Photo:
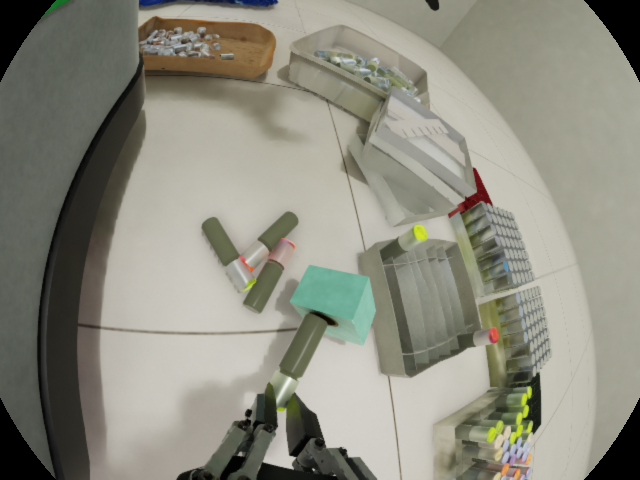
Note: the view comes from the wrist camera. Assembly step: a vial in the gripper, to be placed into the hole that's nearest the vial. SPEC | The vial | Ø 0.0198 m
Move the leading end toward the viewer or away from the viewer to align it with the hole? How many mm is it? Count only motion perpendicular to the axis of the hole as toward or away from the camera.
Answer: Unclear from this view: probably between 8.0 mm toward and 4.0 mm away. A closer look or another angle would help.
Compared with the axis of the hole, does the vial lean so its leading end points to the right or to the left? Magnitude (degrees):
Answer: 1° right
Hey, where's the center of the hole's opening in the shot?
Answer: (323, 319)
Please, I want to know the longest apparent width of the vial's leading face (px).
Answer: 24
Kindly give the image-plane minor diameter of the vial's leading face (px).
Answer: 5
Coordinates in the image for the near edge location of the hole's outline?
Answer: (325, 316)
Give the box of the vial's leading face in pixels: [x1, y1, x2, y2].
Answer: [306, 312, 328, 324]
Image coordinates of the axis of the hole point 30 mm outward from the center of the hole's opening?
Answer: (308, 352)
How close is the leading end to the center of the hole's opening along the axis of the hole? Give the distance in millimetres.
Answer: 2.2 mm
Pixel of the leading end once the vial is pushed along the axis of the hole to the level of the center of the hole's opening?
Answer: (318, 316)
